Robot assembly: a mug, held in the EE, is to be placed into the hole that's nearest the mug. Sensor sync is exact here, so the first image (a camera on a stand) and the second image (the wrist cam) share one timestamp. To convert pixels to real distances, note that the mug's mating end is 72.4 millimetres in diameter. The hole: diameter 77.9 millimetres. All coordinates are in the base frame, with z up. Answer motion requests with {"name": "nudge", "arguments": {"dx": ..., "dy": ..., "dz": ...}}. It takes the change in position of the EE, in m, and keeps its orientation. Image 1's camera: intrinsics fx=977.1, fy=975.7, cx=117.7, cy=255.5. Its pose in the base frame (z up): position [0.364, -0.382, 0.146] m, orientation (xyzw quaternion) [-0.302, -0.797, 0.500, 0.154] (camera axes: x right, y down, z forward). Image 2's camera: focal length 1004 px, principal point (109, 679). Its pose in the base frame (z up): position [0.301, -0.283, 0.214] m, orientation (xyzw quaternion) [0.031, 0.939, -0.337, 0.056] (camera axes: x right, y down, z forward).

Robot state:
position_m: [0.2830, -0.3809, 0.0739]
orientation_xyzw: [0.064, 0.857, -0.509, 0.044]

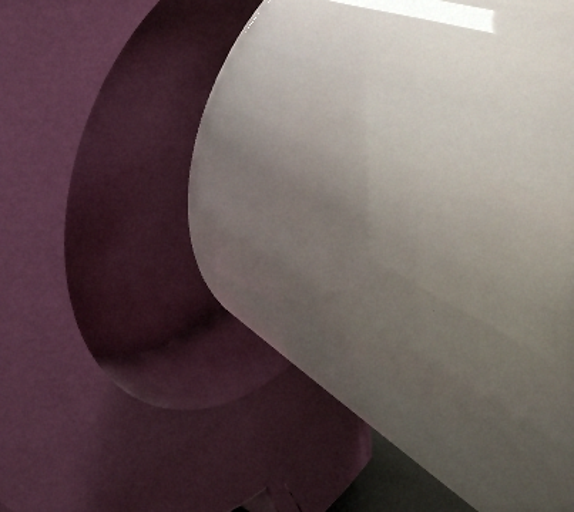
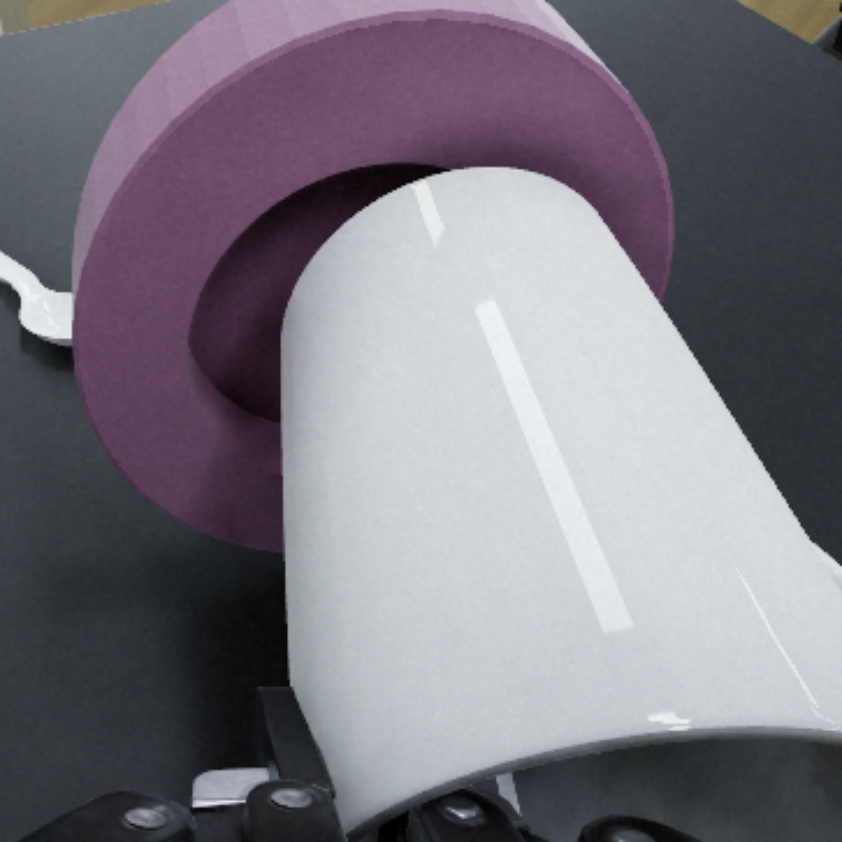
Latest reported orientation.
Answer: [0.064, 0.857, -0.509, 0.044]
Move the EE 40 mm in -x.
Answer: {"name": "nudge", "arguments": {"dx": -0.0400, "dy": 0.0000, "dz": 0.0000}}
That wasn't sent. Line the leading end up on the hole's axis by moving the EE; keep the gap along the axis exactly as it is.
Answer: {"name": "nudge", "arguments": {"dx": 0.0159, "dy": 0.0000, "dz": -0.0054}}
